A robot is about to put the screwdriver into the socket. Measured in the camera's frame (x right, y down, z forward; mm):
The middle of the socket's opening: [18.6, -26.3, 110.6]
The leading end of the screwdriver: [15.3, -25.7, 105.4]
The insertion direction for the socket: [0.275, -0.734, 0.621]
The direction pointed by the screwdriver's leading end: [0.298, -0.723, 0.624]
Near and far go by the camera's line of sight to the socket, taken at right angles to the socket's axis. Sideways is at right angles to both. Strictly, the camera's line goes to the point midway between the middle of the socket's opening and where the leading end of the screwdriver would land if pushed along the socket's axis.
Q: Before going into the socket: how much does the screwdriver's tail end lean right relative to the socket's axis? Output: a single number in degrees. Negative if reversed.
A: -1.4

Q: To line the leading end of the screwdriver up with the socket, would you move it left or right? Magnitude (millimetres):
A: Right, 2.6 mm

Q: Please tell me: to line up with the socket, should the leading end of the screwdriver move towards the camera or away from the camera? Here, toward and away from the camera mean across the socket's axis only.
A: Away
